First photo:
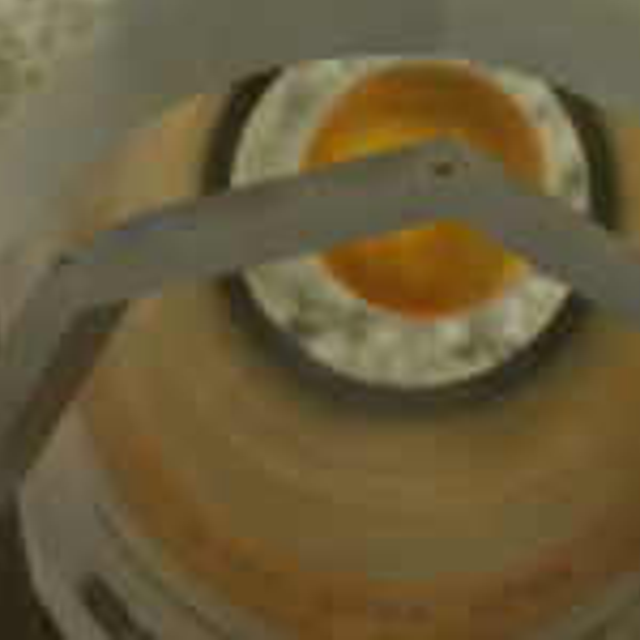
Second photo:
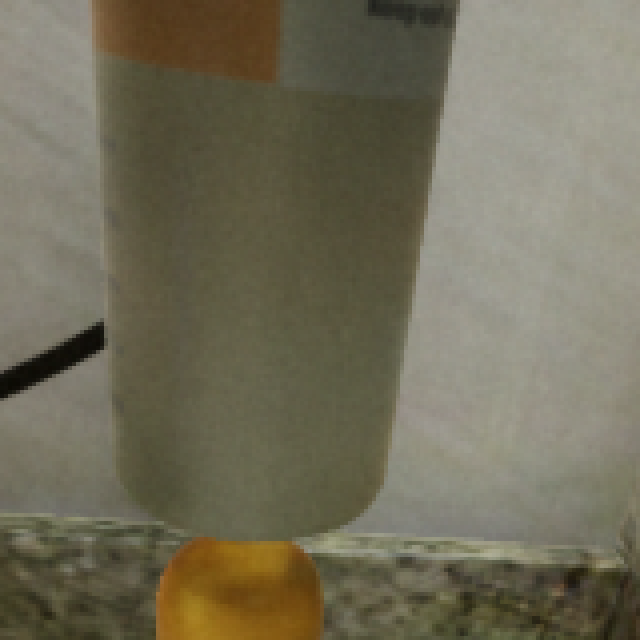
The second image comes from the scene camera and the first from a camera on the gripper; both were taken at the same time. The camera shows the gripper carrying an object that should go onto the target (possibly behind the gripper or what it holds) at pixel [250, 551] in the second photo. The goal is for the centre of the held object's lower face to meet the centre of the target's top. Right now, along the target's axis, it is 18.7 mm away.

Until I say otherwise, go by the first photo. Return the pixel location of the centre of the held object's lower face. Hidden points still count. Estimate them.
(409, 201)
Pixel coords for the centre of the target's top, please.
(417, 187)
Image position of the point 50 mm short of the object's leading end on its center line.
(407, 241)
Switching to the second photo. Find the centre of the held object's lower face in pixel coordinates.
(252, 472)
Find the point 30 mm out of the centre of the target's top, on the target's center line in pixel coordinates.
(259, 420)
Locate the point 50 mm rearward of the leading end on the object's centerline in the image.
(266, 214)
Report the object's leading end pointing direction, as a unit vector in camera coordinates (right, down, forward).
[-0.13, 0.85, 0.51]
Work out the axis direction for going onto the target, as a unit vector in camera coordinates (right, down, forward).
[-0.13, 0.88, 0.46]
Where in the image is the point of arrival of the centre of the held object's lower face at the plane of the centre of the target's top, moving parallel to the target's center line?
(247, 551)
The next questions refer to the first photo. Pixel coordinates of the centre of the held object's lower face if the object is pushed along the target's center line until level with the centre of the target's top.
(418, 192)
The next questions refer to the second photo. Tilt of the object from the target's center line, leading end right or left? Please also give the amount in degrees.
Right, 1°
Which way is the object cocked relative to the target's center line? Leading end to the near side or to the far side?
Far side
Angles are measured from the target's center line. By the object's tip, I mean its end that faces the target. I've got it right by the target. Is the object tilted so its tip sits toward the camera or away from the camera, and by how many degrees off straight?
Tip away from the camera, 3°
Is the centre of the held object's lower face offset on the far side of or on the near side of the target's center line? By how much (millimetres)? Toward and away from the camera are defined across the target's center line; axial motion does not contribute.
Near side, 0.1 mm
